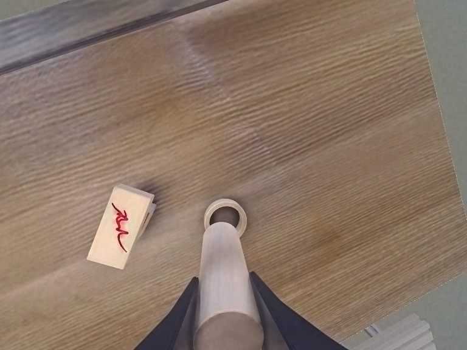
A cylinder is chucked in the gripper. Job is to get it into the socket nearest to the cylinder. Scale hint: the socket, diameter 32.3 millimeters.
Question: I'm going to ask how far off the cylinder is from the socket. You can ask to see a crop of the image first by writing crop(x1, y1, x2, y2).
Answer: crop(110, 150, 310, 350)
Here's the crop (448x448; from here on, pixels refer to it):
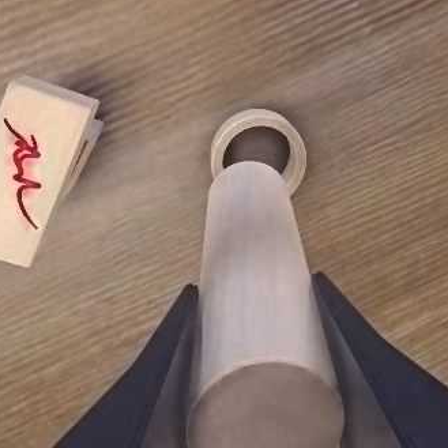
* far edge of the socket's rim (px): [271, 197]
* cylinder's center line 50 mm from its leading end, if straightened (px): [267, 270]
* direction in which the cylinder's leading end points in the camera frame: [-0.09, -0.18, 0.98]
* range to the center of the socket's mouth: 21.4 cm

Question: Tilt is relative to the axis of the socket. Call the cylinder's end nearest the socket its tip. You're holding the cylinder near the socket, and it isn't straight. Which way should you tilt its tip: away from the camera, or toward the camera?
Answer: away

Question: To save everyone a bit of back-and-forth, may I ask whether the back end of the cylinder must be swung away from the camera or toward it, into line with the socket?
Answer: Toward
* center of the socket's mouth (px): [259, 162]

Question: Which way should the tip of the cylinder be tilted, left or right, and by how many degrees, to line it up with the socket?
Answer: Left, 5 degrees
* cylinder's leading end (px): [248, 198]
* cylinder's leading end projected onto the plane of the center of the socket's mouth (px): [241, 171]

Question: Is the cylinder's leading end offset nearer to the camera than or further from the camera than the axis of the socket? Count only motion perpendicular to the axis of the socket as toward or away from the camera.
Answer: further

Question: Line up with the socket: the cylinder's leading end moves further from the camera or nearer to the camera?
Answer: nearer
